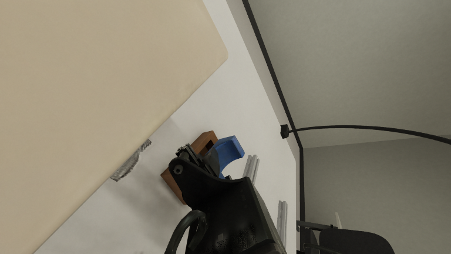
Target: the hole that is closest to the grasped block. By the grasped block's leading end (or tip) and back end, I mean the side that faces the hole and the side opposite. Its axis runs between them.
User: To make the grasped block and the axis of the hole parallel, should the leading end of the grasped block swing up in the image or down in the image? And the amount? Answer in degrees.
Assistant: 1 degree up
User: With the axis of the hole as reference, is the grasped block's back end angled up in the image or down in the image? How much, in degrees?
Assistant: 1 degree up
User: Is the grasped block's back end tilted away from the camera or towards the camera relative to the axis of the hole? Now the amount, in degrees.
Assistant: 6 degrees towards
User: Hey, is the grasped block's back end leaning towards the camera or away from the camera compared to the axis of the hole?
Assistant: towards
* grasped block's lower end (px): [212, 161]
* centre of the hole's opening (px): [204, 162]
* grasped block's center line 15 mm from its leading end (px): [221, 160]
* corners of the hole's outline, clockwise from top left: [210, 139], [220, 156], [197, 190], [183, 170]
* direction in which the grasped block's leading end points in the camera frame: [-0.73, 0.23, 0.64]
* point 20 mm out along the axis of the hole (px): [216, 161]
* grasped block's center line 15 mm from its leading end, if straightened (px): [221, 161]
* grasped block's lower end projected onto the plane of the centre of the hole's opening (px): [206, 162]
